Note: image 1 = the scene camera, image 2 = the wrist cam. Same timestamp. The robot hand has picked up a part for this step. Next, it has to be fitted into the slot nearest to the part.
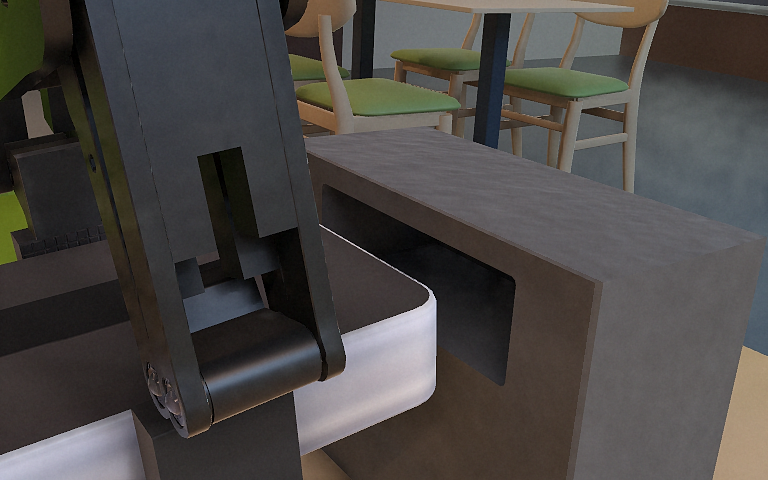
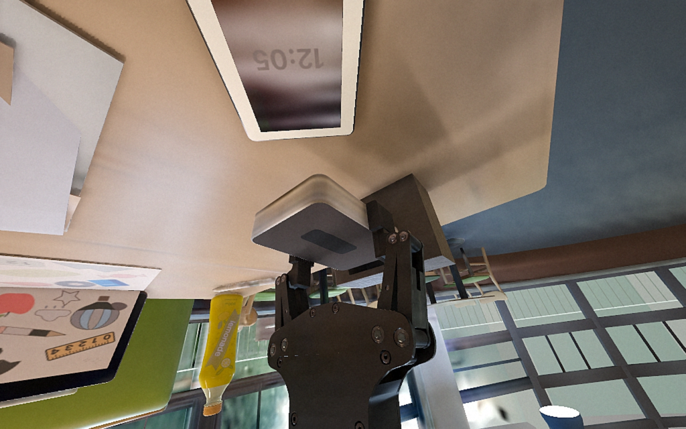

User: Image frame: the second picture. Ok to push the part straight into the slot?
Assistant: Not yet. Tilt the part's rear end 4 degrees toward the bottom of the picture and 3 degrees toward the viewer, pivoting on its leading end. Then push it straight in.
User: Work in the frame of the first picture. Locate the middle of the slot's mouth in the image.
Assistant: [401, 271]
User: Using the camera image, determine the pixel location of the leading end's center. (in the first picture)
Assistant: [353, 282]
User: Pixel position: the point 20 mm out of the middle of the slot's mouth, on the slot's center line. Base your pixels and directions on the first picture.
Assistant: [311, 291]
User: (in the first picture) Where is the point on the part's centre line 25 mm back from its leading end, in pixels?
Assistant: [230, 321]
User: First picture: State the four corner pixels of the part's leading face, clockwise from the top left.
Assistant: [282, 200], [443, 293], [442, 386], [288, 275]
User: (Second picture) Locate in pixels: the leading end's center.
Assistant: [369, 252]
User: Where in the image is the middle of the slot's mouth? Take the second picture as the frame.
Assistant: [376, 254]
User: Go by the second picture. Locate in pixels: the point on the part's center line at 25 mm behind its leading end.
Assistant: [351, 243]
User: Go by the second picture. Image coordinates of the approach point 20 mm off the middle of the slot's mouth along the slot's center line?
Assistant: [363, 250]
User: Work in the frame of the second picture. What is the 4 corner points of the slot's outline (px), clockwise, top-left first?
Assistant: [346, 254], [407, 231], [414, 255], [349, 275]
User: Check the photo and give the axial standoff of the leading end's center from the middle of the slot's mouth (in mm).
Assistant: 11.0
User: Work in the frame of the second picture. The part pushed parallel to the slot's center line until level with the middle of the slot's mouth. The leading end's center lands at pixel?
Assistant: [376, 254]
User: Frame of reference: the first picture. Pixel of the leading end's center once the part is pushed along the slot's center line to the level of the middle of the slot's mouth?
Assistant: [401, 272]
